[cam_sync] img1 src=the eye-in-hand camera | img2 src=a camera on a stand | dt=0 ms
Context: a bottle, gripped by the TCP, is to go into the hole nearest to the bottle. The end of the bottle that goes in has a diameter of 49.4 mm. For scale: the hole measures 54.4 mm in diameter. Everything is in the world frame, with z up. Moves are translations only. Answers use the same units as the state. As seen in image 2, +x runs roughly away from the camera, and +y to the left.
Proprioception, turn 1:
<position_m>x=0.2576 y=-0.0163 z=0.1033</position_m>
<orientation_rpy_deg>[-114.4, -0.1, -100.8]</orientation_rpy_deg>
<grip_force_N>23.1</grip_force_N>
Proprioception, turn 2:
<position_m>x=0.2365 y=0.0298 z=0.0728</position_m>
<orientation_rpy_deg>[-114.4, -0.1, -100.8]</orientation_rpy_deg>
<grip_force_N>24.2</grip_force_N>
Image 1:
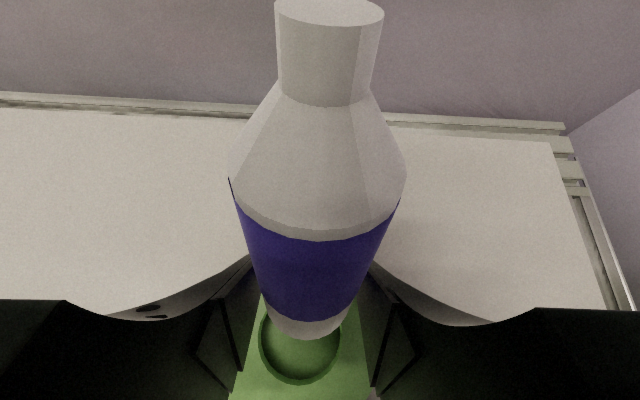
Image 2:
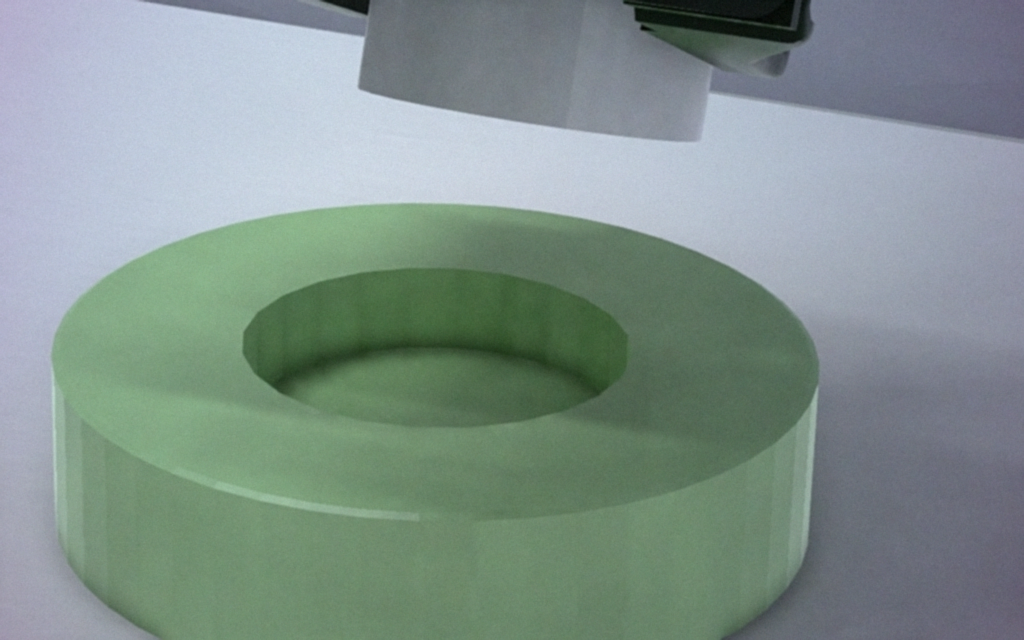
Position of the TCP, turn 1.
x=0.2576 y=-0.0163 z=0.1033
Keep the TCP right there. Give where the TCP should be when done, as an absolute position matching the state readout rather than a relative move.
x=0.2365 y=0.0298 z=0.0728
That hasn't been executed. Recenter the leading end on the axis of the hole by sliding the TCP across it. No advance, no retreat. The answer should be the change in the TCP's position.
x=-0.0237 y=0.0085 z=0.0000
